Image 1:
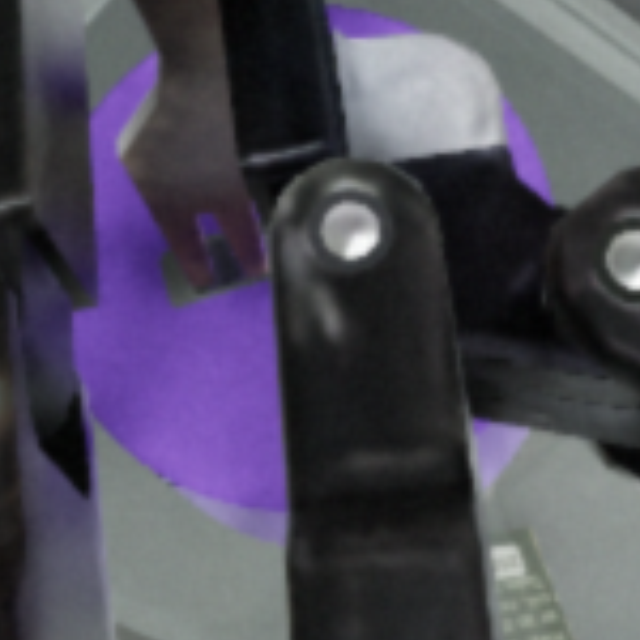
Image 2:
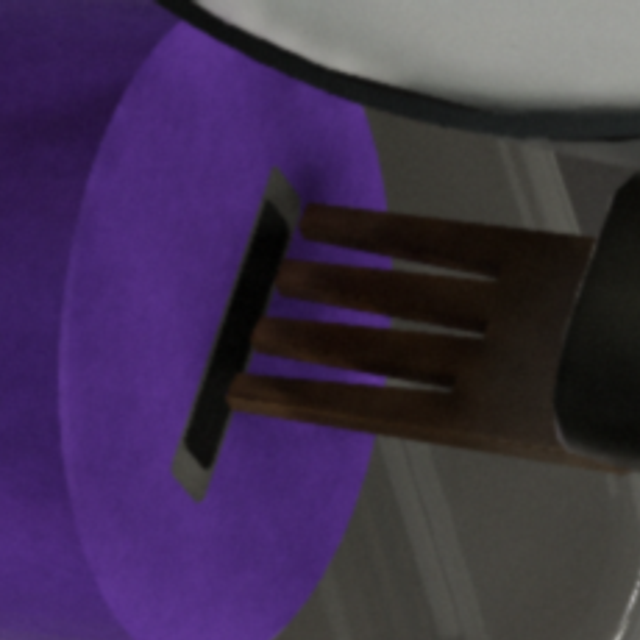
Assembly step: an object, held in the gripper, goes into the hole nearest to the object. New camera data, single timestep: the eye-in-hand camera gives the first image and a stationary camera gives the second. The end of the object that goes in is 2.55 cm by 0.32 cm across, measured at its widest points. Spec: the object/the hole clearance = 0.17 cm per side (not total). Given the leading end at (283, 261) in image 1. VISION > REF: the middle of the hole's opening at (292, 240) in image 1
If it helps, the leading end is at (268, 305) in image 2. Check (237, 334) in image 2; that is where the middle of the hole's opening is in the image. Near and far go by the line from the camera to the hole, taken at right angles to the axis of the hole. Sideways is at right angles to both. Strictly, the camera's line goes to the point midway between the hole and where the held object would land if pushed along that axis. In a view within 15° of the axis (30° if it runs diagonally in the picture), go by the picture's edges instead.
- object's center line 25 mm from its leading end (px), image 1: (255, 186)
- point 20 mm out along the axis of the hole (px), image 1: (272, 194)
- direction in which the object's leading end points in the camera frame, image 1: [0.16, 0.50, 0.85]
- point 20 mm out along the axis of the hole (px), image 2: (413, 350)
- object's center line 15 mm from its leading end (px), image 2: (403, 325)
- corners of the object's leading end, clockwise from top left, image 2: (306, 199), (314, 217), (228, 412), (220, 394)
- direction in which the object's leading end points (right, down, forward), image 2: [-0.88, -0.15, 0.46]
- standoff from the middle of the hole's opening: 4.5 mm
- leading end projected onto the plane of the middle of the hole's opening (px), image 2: (228, 301)
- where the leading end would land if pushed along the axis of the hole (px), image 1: (288, 270)

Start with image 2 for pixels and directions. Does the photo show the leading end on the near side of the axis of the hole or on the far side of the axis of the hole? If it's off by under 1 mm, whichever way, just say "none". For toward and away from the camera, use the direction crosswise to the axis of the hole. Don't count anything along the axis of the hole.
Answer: near side

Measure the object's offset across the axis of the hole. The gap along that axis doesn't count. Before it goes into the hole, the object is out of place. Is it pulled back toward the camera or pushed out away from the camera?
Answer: Pulled back

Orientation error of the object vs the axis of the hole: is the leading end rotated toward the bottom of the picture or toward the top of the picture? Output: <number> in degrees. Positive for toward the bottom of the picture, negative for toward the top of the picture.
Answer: -3

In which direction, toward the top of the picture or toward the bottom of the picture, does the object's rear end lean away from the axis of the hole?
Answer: down

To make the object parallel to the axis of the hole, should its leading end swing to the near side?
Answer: no

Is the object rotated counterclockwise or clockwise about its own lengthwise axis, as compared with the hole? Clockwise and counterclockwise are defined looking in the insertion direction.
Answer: clockwise

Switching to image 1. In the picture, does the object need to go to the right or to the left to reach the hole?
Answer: It needs to go to the right.

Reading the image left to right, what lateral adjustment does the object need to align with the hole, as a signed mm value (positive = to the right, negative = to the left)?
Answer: +2.3 mm

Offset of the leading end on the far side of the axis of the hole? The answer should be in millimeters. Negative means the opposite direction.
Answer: -3.4

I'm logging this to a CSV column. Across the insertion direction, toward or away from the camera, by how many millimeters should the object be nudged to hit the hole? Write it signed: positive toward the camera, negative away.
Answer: -3.4
